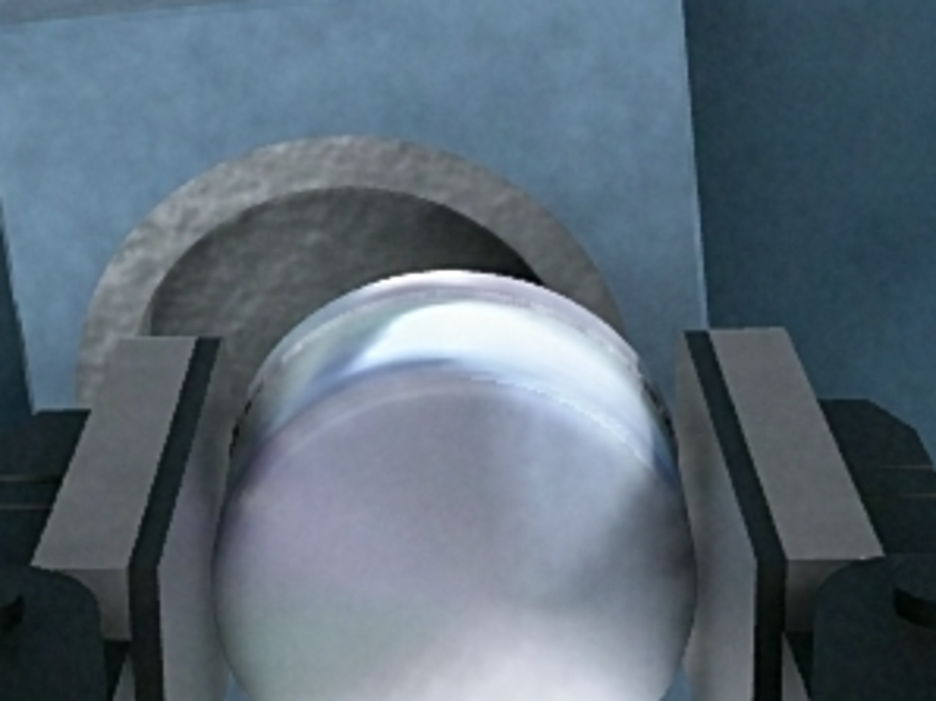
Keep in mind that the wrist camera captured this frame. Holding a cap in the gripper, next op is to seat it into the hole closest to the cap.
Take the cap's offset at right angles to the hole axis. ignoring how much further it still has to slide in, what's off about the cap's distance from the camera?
it's too close
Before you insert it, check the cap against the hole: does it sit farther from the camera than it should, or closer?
Closer
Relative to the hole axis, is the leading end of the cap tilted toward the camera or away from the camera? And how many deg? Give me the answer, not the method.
toward, 2 deg
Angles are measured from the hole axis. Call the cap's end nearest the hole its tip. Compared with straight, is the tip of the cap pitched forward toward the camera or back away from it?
The tip is pitched forward toward the camera.
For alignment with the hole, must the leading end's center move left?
yes
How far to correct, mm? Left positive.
8 mm
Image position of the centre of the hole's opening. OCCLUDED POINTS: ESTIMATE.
(354, 399)
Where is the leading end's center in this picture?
(454, 466)
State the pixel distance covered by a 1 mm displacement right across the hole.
12.8
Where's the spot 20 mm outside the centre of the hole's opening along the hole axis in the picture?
(334, 504)
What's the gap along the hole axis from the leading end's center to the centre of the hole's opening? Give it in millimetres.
22 mm
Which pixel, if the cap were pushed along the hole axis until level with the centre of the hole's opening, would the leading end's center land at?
(462, 353)
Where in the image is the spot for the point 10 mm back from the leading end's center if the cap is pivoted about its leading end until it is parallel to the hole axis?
(450, 527)
